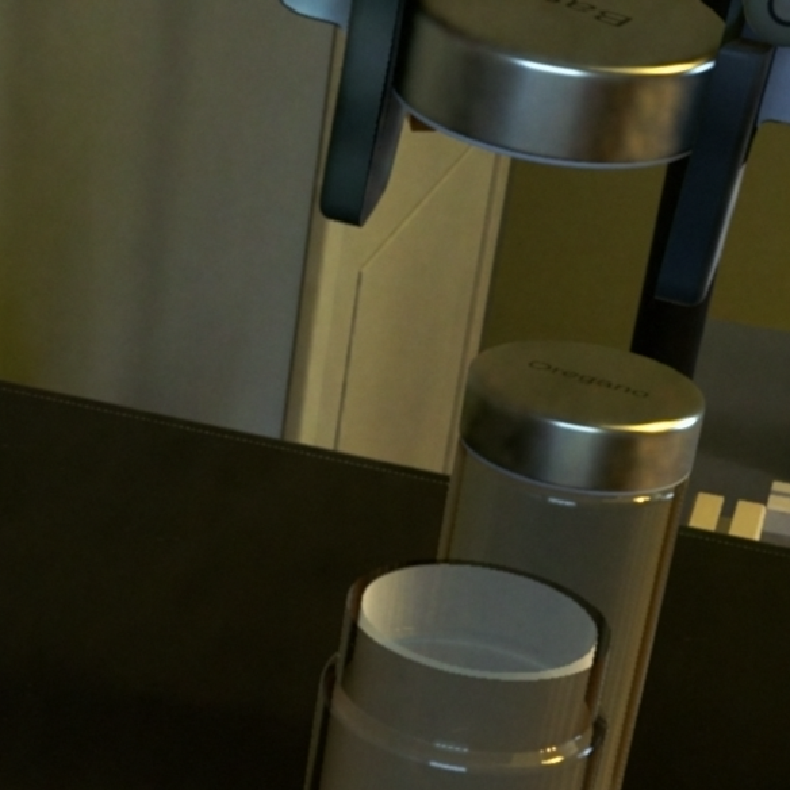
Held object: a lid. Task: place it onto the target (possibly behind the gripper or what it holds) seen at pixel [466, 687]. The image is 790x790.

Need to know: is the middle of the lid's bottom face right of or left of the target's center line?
left
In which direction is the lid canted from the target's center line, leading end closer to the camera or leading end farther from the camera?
farther
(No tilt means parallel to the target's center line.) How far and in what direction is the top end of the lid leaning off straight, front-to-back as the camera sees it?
6.4° toward the camera
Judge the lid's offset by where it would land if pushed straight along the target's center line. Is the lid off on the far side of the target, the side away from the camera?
Yes
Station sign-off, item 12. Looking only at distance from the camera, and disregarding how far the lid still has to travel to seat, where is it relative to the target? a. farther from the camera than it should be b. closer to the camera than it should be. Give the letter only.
a
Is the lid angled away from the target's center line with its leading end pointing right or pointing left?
left
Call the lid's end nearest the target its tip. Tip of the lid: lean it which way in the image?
Right
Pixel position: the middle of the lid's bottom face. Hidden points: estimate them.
[548, 104]
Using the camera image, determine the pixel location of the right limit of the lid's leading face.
[708, 132]
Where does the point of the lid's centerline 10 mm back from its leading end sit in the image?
[563, 33]
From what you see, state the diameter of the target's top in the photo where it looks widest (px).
284 px
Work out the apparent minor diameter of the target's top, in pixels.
129 px
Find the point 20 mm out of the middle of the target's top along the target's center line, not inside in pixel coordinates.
[487, 568]
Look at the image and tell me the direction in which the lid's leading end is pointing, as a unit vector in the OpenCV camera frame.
[-0.10, 0.81, 0.58]
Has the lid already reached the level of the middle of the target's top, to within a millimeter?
no
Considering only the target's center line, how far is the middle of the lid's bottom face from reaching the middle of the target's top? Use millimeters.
86 mm
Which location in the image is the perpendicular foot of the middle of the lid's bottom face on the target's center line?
[568, 124]
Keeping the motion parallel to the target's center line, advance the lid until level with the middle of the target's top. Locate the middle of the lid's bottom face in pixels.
[451, 656]
